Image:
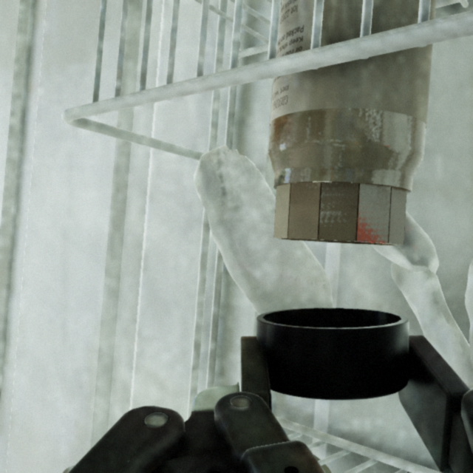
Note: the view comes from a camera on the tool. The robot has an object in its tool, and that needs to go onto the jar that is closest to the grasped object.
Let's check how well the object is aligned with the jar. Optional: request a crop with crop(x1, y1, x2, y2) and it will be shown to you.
crop(180, 160, 420, 400)
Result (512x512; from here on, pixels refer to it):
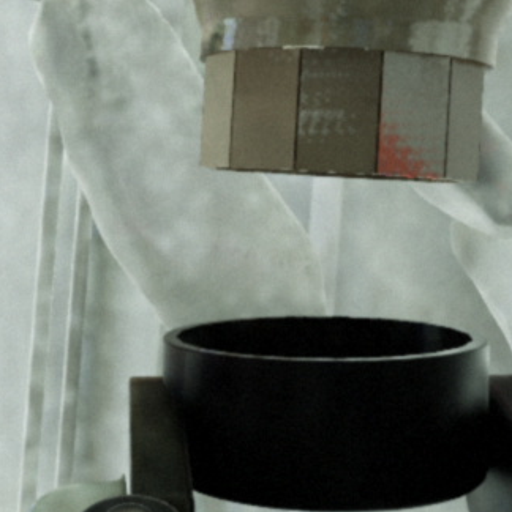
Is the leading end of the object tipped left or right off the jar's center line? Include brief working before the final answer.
Leading end at (321, 335)
10 mm back along its center line: (322, 406)
If it were straight, that would be at (316, 406)
The difference has a component of 5.8 px right
At about 7.26 px/mm, that's 5.8 / 7.26 = 0.8 mm
Its rear end leans asin(0.8 / 10) = 5° that way, so its leading end points left
Answer: left
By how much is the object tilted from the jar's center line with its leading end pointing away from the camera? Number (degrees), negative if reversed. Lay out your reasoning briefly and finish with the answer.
If it were straight, the object would be seen about 97° from end-on
It's seen about 98° from end-on
Its rear end leans 98 - 97 = 1° away from the camera, so its leading end points toward the camera
Answer: -1
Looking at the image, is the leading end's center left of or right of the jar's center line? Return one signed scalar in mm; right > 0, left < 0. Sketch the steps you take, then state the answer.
Leading end at (321, 335), jar at (336, 176)
Gap along the axis ≈ 22.5 mm
Pushed straight on, it lands at (331, 175)
Its miss has a component of 4.7 px left
Scale that way ≈ 7.17 px/mm
Offset = 4.7 / 7.17 = 0.7 mm
Answer: -0.7
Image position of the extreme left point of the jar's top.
(199, 167)
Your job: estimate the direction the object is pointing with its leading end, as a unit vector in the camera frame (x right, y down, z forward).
[-0.02, -1.00, 0.01]
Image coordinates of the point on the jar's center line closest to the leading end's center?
(326, 332)
